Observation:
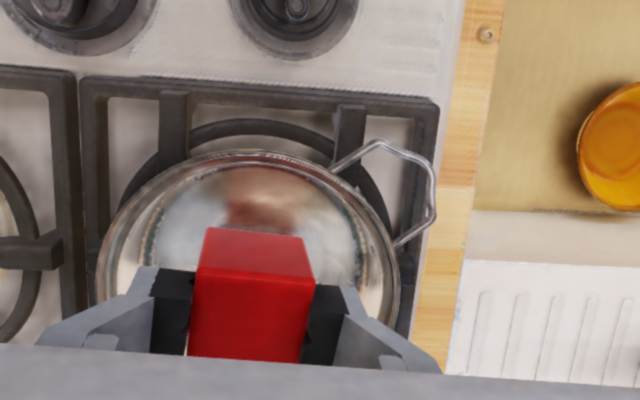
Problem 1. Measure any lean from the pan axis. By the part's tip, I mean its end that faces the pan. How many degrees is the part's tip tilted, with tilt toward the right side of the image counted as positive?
-5.1°
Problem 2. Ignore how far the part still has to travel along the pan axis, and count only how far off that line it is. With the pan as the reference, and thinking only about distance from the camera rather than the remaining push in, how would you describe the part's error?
Closer to the camera than the target
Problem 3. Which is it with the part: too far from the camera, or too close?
Too close to the camera, 10.8 mm.
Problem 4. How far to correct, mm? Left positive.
-2.0 mm
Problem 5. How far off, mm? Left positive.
2.0 mm
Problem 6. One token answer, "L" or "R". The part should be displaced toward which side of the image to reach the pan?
R
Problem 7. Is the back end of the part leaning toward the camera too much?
No
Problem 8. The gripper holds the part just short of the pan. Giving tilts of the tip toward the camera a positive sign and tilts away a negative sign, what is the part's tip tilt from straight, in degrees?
+2.8°
